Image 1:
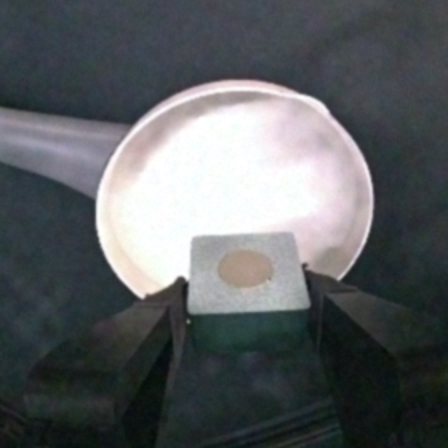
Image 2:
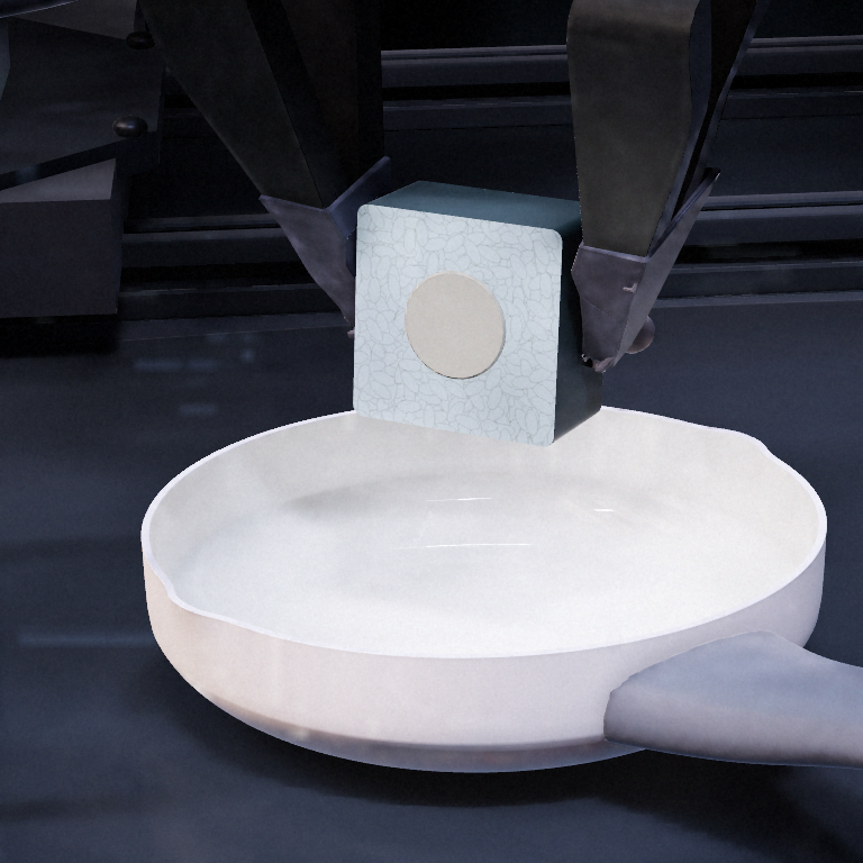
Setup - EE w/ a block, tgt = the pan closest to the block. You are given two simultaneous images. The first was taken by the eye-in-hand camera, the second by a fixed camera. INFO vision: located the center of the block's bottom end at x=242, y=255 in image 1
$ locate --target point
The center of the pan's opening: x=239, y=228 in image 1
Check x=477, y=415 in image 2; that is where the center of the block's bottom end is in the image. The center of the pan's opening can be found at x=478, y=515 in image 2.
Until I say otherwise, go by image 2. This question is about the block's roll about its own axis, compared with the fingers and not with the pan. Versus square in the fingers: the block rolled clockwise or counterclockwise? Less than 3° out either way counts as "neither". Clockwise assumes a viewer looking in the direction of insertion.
neither

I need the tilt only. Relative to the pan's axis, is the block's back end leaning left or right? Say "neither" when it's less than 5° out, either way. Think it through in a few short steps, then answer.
Leading end at x=477, y=415
30 mm back along its center line: x=483, y=243
If it were straight, that would be at x=475, y=245
The difference has a component of 8.0 px right
At about 6.02 px/mm, that's 8.0 / 6.02 = 1.3 mm
Its back end leans asin(1.3 / 30) = 2° that way, so its leading end points left
Answer: neither

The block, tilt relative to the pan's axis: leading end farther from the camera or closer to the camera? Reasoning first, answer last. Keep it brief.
If it were straight, the block would be seen about 70° from end-on
It's seen about 73° from end-on
Its back end leans 73 - 70 = 3° farther from the camera, so its leading end points closer to the camera
Answer: closer

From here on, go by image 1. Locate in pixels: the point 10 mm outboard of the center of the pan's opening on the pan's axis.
x=241, y=242

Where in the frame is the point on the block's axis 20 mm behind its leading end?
x=246, y=294

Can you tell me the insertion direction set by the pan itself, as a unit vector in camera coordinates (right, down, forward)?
[-0.04, -0.58, 0.81]

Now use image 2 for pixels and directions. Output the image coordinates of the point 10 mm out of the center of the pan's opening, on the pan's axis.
x=477, y=461

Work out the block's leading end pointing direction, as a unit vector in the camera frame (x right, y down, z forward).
[-0.03, 0.95, 0.30]

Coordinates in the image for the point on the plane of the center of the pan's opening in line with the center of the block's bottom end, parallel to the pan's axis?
x=478, y=515

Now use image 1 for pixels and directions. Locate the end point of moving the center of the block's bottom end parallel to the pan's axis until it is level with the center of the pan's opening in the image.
x=239, y=228
